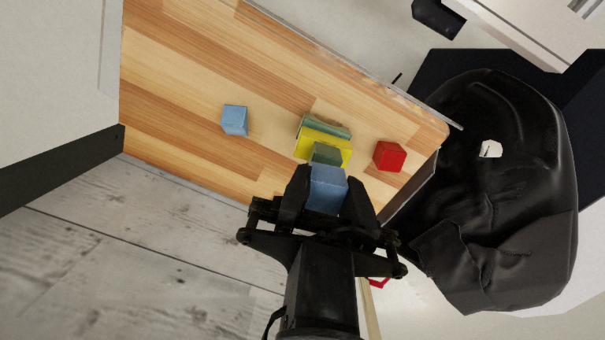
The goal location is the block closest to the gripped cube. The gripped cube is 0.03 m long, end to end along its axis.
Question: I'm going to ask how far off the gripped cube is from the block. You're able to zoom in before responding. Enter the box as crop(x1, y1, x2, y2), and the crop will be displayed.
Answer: crop(280, 110, 380, 210)
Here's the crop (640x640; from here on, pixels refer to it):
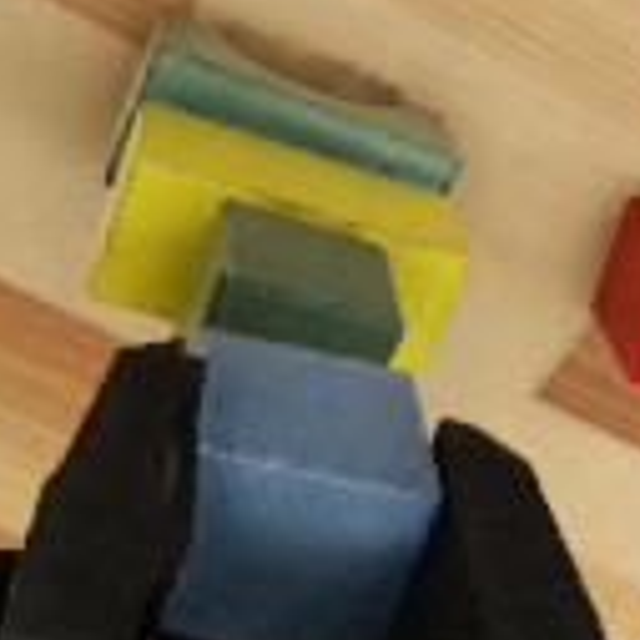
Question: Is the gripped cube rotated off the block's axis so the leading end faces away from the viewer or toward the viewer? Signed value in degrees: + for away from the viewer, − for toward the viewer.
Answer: +0.8
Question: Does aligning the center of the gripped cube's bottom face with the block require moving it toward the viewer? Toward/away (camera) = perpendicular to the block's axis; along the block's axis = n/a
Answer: No
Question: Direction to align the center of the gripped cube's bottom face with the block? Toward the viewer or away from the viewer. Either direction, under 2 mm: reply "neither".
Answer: Away
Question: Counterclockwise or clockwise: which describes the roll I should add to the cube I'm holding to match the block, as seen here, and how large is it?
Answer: Clockwise, 5.1°.
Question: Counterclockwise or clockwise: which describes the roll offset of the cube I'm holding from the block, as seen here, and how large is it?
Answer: Counterclockwise, 5.1°.
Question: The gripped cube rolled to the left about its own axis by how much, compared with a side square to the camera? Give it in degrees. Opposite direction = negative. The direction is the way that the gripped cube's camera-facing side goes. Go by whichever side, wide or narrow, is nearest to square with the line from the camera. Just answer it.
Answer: -17.6
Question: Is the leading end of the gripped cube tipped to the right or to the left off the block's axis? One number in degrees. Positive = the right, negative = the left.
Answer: +0.2
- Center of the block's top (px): (282, 380)
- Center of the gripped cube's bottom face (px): (280, 438)
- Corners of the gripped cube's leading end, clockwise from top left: (199, 322), (416, 370), (354, 544), (152, 502)
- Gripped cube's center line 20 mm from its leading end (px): (284, 521)
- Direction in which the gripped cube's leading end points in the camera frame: [0.06, -0.48, 0.88]
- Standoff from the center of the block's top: 23 mm
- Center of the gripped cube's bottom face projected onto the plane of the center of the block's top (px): (274, 356)
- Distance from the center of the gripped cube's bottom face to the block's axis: 4 mm
